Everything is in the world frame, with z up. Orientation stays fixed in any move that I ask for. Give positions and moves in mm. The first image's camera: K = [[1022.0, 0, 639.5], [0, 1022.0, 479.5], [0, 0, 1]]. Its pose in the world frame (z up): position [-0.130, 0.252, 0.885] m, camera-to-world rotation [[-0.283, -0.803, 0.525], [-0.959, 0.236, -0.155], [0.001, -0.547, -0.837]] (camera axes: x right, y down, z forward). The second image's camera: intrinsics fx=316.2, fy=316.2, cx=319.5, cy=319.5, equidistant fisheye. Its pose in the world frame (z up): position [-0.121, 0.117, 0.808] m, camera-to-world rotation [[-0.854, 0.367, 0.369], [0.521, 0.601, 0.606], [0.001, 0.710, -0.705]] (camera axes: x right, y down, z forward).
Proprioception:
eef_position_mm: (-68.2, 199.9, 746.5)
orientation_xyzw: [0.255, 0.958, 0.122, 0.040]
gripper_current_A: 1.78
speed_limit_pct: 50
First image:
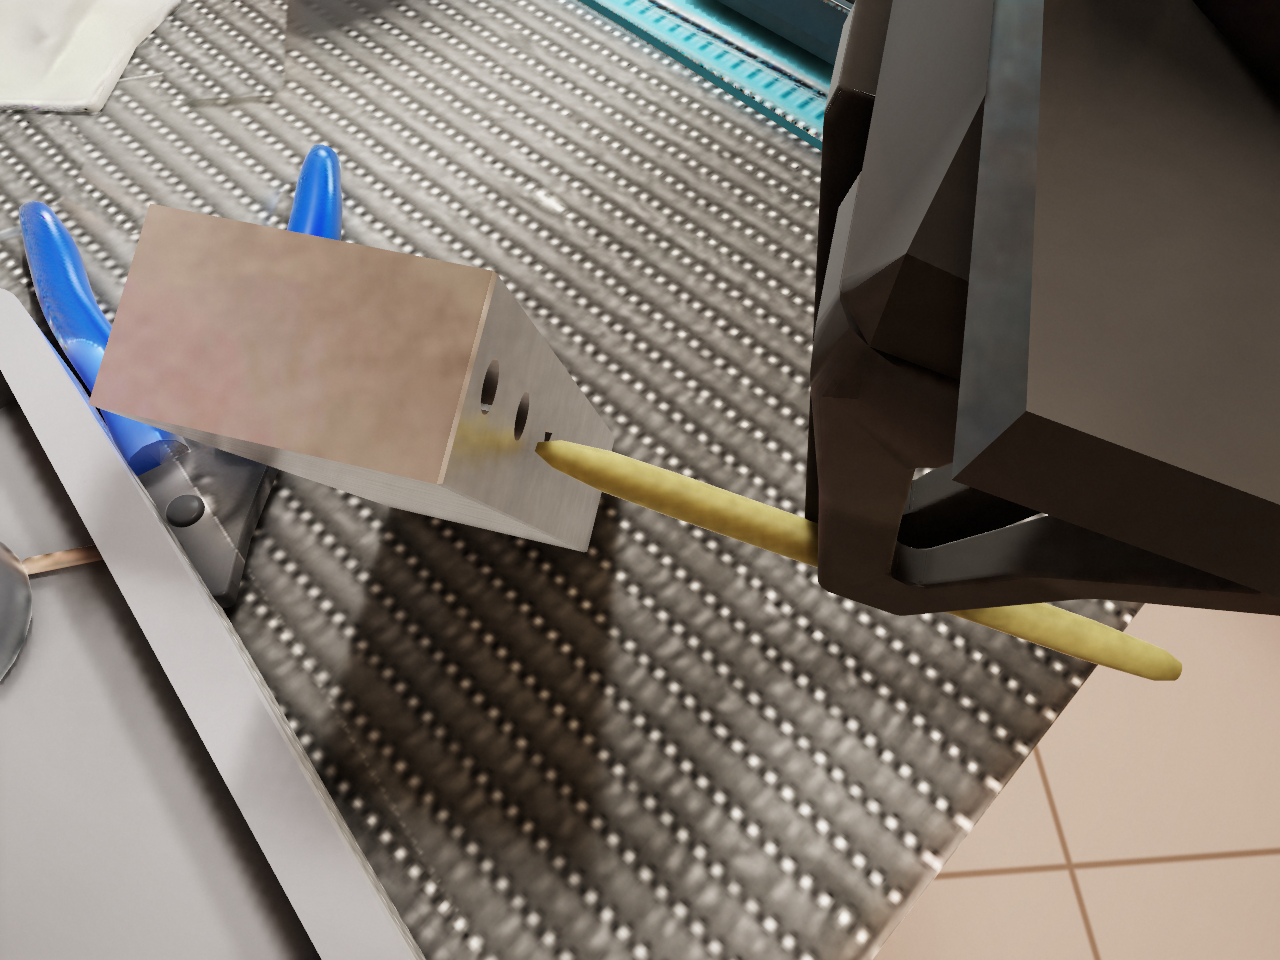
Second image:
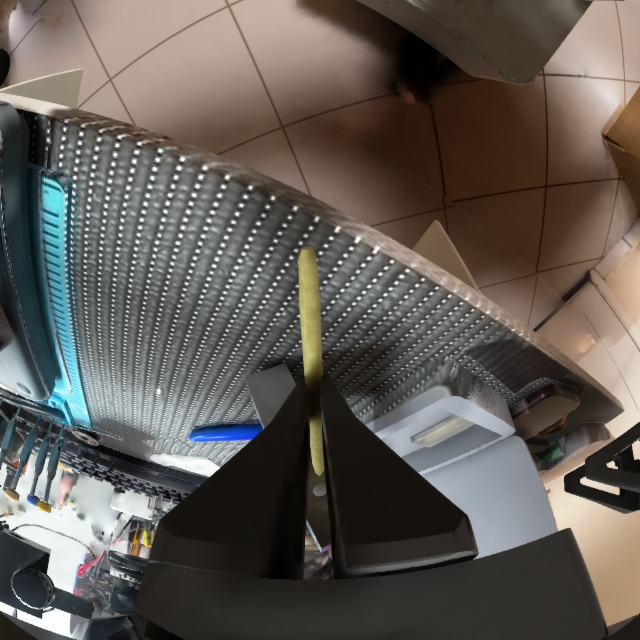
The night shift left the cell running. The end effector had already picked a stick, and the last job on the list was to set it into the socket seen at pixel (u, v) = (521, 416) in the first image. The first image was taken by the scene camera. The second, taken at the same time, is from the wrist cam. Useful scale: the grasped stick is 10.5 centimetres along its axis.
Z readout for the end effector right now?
746.5 mm
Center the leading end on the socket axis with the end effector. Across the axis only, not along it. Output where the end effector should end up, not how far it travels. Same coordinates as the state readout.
(-68.5, 200.1, 754.0)
